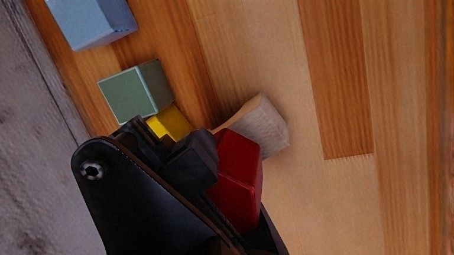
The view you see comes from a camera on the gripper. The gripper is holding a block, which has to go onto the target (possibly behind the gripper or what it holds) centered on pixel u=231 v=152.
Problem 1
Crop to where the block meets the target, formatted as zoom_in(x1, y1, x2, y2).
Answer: zoom_in(140, 20, 350, 230)
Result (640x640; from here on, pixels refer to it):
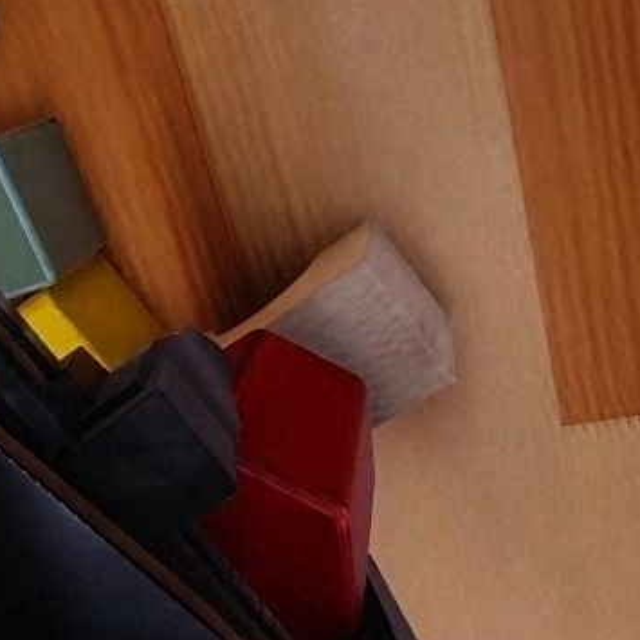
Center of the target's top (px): x=279, y=403
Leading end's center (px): x=270, y=431
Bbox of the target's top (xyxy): [119, 258, 458, 524]
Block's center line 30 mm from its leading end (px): x=236, y=527
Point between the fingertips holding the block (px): x=235, y=494
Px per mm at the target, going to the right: 5.1
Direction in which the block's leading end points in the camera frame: [0.18, -0.37, 0.91]
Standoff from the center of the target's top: 8 mm
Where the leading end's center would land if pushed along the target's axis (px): x=276, y=411
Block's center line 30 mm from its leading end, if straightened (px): x=236, y=530
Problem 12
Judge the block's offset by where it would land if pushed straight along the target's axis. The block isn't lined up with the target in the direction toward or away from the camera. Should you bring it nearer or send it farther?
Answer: Nearer
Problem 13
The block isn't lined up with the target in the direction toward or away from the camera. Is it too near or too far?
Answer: Too far
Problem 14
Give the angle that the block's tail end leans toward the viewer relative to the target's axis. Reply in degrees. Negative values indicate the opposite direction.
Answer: 1
